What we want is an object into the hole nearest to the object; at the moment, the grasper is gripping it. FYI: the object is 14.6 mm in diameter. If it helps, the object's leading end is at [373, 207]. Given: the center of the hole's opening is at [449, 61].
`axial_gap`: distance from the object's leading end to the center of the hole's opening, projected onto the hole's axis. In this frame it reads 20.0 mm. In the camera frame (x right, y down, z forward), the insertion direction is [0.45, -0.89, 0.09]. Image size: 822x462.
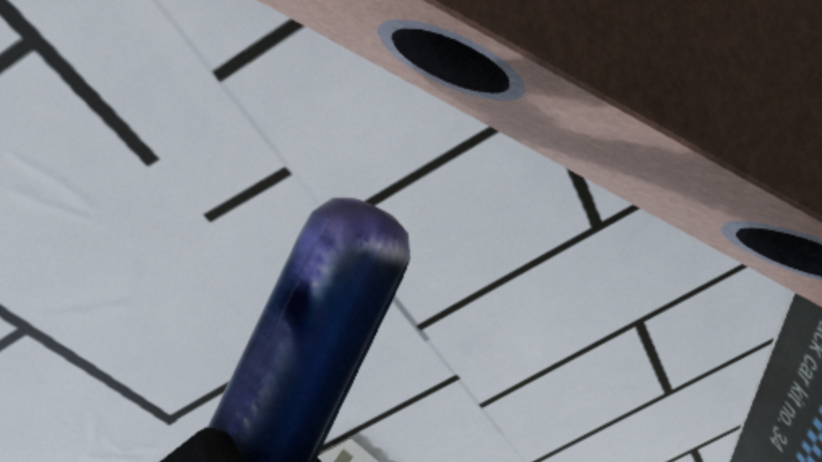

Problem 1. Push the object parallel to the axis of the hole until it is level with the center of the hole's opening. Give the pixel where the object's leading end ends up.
[439, 73]

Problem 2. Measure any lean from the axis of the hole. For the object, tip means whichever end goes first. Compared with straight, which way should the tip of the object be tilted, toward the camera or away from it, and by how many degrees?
Away from the camera, 4°

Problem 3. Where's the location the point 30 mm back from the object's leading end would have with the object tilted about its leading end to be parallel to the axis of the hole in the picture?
[271, 417]

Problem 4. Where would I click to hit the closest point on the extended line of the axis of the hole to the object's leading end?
[380, 203]

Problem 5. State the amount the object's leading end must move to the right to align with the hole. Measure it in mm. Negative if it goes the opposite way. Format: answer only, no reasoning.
+0.5

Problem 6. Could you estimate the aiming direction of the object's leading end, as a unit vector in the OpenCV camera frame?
[0.43, -0.90, 0.02]

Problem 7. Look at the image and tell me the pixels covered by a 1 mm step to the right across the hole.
8.0

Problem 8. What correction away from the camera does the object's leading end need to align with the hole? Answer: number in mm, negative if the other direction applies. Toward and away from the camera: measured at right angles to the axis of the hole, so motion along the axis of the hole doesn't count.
-5.8

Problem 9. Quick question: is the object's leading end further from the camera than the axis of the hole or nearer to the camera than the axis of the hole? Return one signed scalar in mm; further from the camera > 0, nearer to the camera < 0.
+5.8

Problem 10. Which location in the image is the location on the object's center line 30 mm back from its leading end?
[274, 415]
